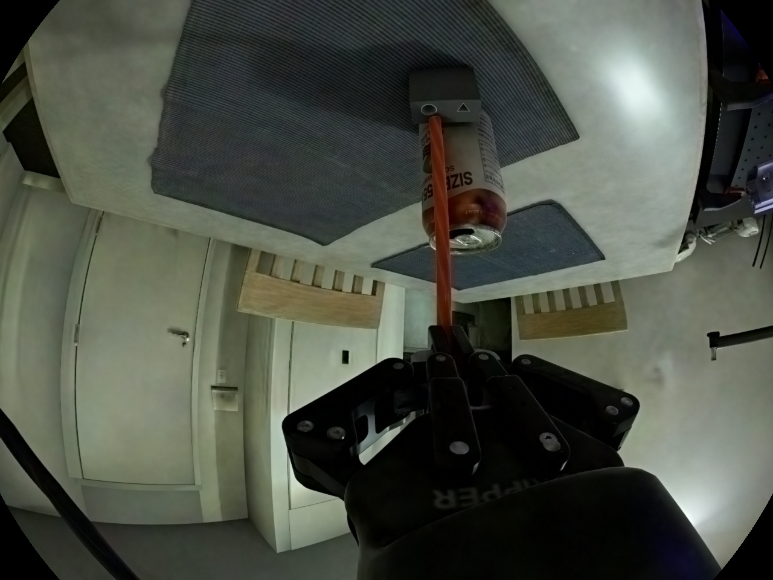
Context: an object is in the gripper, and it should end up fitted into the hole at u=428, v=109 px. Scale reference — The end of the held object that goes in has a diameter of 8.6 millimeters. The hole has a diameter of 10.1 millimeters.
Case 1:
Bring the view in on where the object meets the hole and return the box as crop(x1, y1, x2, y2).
crop(390, 70, 490, 170)
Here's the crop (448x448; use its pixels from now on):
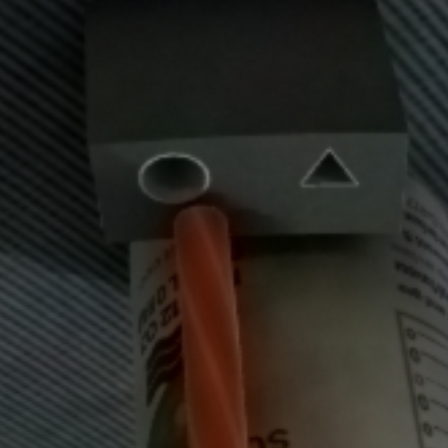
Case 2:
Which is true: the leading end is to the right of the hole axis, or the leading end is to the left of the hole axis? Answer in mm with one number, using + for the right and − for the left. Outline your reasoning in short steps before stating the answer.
Leading end at (200, 221), hole at (174, 178)
Gap along the axis ≈ 2.0 mm
Pushed straight in, it lands at (199, 213)
Its miss has a component of 23.1 px to the right
Scale that way ≈ 6.26 px/mm
Offset = 23.1 / 6.26 = 3.7 mm
Answer: 3.7
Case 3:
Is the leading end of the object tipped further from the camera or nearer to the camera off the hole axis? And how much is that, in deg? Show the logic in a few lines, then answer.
Leading end at (200, 221)
30 mm back along its center line: (212, 367)
If it were straight, that would be at (210, 357)
The difference has a component of 9.7 px further from the camera
At about 4.11 px/mm, that's 9.7 / 4.11 = 2.4 mm
Its back end leans asin(2.4 / 30) = 5° that way, so its leading end points nearer to the camera
Answer: Nearer, 5°
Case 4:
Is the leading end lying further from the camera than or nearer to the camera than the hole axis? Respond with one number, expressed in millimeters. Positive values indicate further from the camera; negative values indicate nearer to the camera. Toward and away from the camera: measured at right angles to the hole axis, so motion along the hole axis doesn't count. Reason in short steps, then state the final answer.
Leading end at (200, 221), hole at (174, 178)
Gap along the axis ≈ 2.0 mm
Pushed straight in, it lands at (199, 213)
Its miss has a component of 35.5 px further from the camera
Scale that way ≈ 4.32 px/mm
Offset = 35.5 / 4.32 = 8.2 mm
Answer: 8.2
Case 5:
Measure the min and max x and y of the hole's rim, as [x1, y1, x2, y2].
[141, 156, 206, 200]
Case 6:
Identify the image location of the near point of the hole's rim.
(172, 156)
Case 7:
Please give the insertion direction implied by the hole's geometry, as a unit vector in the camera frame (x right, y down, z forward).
[0.03, -0.97, 0.22]
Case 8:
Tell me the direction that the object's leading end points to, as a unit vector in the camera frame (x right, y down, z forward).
[0.01, -0.99, 0.15]
